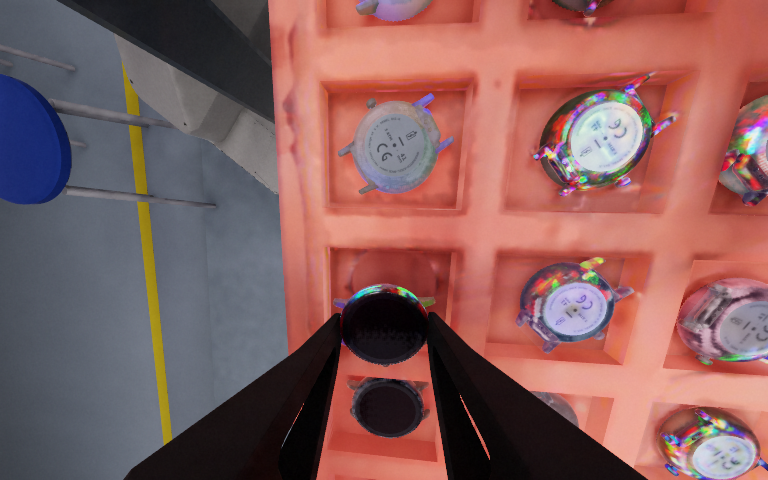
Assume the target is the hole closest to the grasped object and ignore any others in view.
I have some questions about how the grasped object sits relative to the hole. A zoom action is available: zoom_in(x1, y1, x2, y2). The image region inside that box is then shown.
zoom_in(250, 150, 520, 420)
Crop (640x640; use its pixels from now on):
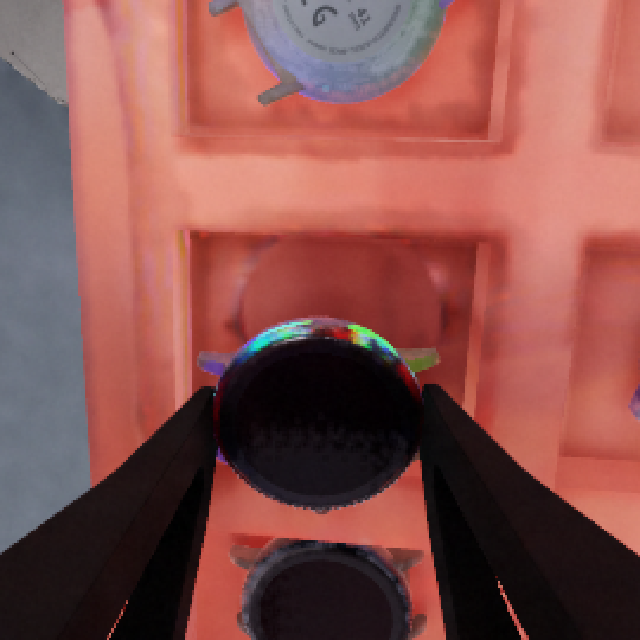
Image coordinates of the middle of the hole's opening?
(322,358)
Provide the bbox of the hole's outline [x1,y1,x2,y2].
[169, 228, 491, 483]
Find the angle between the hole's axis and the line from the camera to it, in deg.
26°
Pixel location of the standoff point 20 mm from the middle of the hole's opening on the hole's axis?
(313,407)
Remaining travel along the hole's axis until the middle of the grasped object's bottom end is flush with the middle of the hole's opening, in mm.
3.2 mm
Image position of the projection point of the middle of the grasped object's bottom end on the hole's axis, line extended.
(321,365)
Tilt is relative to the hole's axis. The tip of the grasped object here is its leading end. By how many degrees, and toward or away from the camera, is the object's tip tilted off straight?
3 degrees, toward the camera.
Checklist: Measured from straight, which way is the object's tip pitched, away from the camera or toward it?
The tip is pitched 3° toward the camera.
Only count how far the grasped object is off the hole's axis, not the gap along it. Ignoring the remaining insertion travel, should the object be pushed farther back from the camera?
No.
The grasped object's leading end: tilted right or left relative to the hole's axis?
left
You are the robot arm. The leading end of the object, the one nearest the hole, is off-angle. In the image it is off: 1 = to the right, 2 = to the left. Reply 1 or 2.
2
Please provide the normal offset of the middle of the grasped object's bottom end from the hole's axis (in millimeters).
7.0 mm
